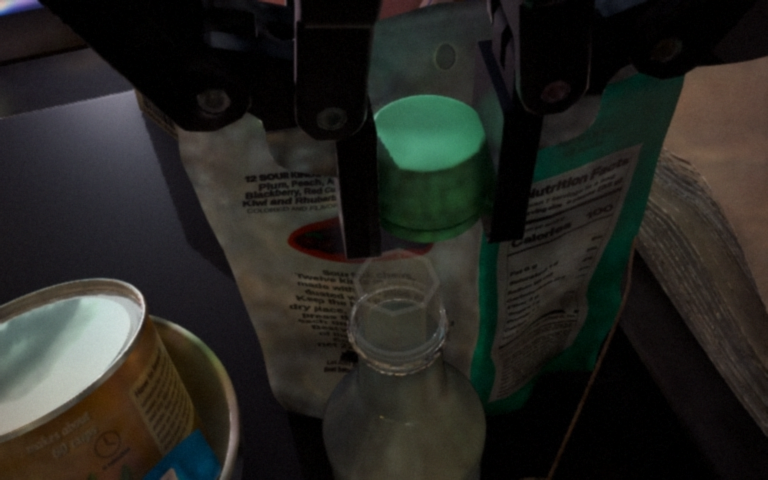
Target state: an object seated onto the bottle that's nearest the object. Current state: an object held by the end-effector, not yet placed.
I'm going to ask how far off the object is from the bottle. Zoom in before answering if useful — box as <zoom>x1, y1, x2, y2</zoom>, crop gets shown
<zoom>300, 120, 560, 380</zoom>
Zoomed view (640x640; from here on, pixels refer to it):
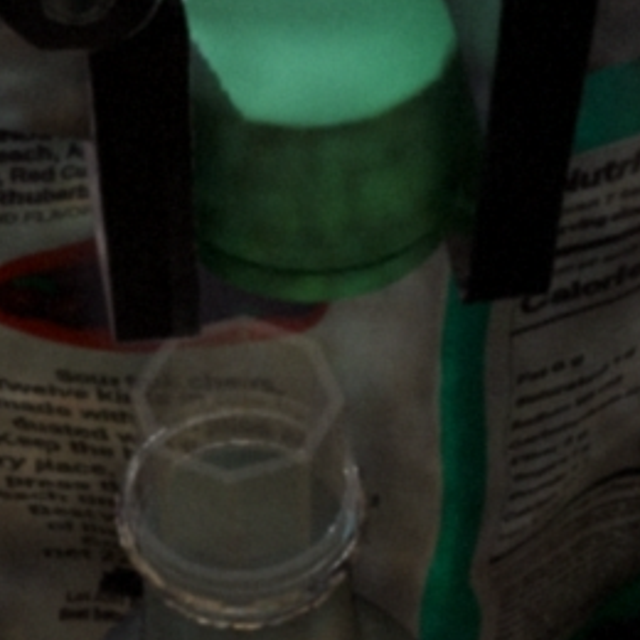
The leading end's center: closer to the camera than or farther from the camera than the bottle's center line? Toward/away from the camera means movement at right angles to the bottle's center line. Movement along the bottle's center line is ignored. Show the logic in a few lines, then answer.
Leading end at (311, 197), bottle at (236, 396)
Gap along the axis ≈ 28.0 mm
Pushed straight on, it lands at (314, 400)
Its miss has a component of 6.1 px closer to the camera
Scale that way ≈ 8.06 px/mm
Offset = 6.1 / 8.06 = 0.8 mm
So: Closer
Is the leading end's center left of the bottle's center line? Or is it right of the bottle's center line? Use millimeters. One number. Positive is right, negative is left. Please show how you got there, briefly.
Leading end at (311, 197), bottle at (236, 396)
Gap along the axis ≈ 28.0 mm
Pushed straight on, it lands at (314, 400)
Its miss has a component of 77.4 px right
Scale that way ≈ 10.34 px/mm
Offset = 77.4 / 10.34 = 7.5 mm
So: 7.5
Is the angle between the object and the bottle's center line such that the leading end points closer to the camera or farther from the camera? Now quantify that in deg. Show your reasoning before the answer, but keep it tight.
Leading end at (311, 197)
10 mm back along its center line: (311, 111)
If it were straight, that would be at (310, 113)
The difference has a component of 1.3 px farther from the camera
At about 8.29 px/mm, that's 1.3 / 8.29 = 0.2 mm
Its top leans asin(0.2 / 10) = 1° that way, so its leading end points closer to the camera
So: Closer, 1°
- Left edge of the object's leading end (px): (168, 202)
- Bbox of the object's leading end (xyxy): [169, 101, 455, 302]
